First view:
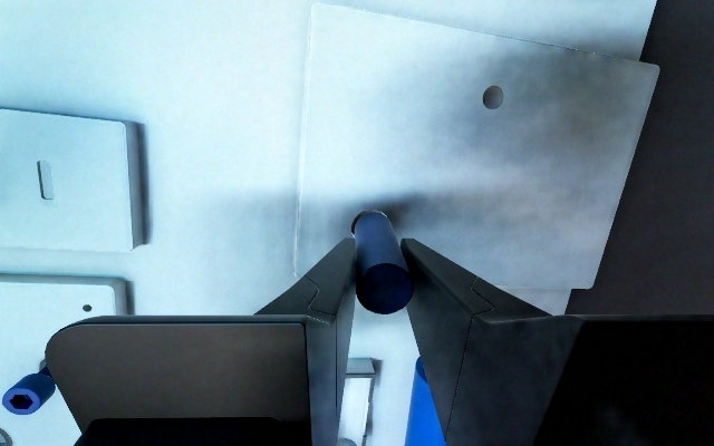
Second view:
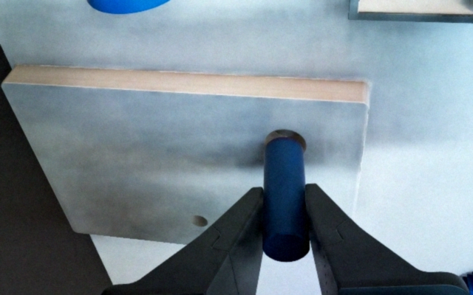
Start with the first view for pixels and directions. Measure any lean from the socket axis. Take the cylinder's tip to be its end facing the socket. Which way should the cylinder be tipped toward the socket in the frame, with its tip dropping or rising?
dropping
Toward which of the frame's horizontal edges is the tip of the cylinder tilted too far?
Toward the top edge
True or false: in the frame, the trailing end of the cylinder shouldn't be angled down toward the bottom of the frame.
True
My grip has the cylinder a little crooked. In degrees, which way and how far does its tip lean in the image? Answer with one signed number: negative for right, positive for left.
-8°
